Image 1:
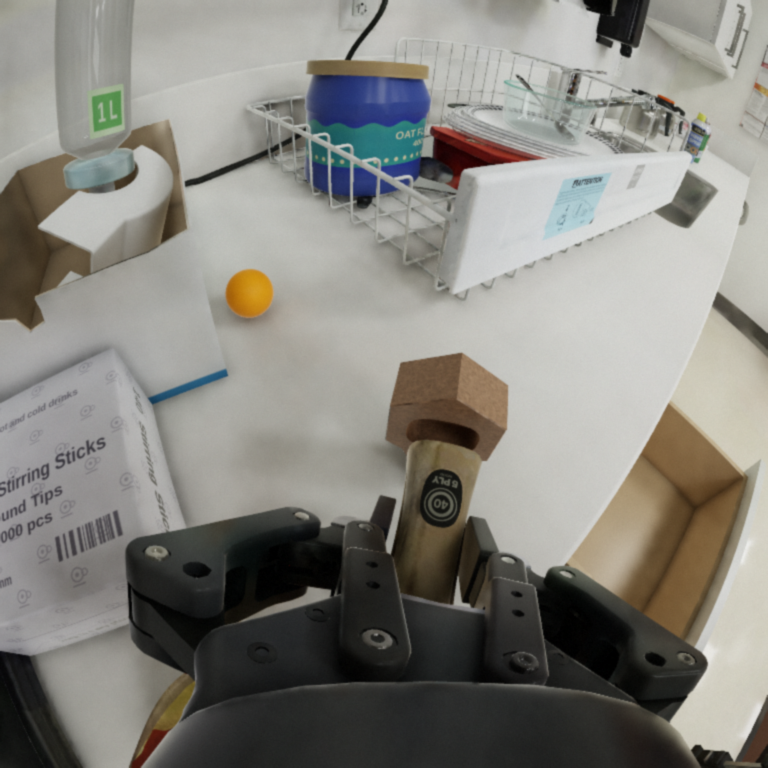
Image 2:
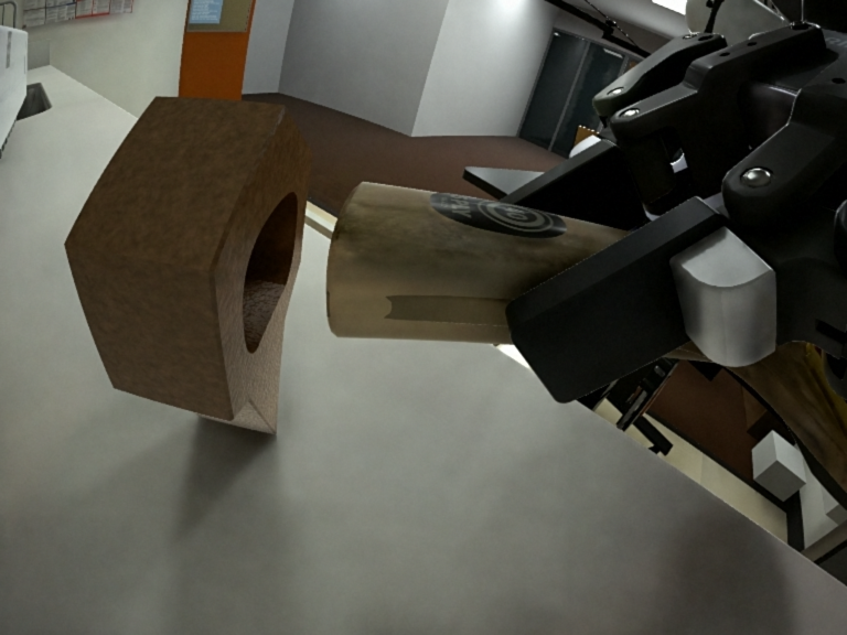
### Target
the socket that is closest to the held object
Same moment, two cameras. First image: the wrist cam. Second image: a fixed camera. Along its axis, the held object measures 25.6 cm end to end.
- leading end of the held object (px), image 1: (444, 456)
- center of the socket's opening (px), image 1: (442, 436)
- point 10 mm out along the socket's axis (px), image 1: (439, 454)
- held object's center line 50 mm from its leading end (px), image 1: (423, 557)
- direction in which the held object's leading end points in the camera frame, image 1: [0.25, -0.67, 0.69]
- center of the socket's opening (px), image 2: (273, 264)
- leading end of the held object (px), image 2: (343, 251)
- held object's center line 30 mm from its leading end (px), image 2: (494, 270)
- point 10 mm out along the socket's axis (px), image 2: (321, 273)
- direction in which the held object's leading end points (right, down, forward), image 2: [-0.99, -0.12, -0.04]
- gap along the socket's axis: 13.5 mm
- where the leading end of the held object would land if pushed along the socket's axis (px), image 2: (277, 238)
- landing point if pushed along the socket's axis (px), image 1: (448, 431)
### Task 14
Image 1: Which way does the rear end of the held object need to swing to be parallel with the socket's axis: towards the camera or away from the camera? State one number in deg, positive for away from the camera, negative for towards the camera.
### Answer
7.8
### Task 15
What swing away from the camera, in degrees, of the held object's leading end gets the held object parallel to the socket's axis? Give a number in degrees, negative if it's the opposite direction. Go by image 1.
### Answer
-7.8
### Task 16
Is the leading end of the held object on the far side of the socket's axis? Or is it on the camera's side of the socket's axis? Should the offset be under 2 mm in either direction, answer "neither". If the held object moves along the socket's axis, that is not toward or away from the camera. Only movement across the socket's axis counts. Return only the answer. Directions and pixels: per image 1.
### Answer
camera's side
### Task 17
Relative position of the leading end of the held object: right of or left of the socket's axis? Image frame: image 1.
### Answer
right
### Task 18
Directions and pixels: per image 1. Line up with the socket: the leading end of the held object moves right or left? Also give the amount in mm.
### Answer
left, 2.5 mm
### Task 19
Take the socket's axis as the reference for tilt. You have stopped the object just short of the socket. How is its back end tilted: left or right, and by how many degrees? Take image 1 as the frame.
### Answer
Left, 2.4°
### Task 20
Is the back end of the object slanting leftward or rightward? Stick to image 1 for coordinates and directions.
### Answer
It slants leftward.
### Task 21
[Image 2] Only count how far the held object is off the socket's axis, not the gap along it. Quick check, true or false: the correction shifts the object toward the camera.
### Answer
False
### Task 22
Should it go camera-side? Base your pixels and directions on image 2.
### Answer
No.
